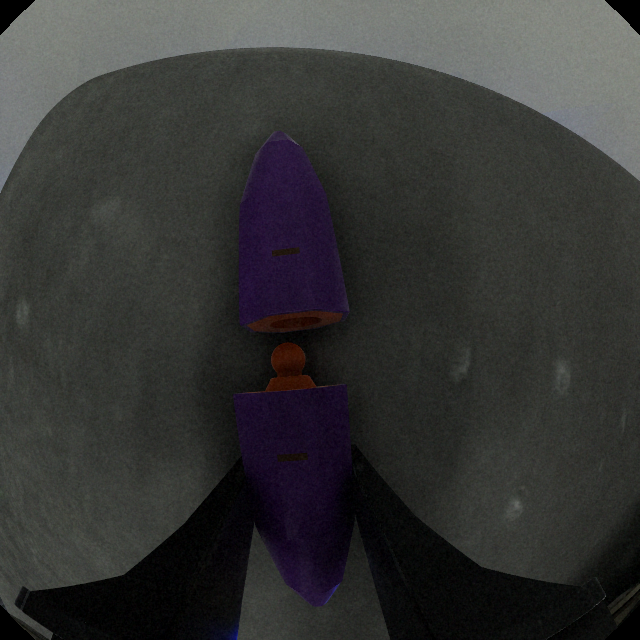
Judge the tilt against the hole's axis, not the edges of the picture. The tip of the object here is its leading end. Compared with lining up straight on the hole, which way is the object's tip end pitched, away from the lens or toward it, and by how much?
Away from the lens, 2°

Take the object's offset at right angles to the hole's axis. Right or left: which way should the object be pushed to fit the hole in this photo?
It should be pushed to the right.
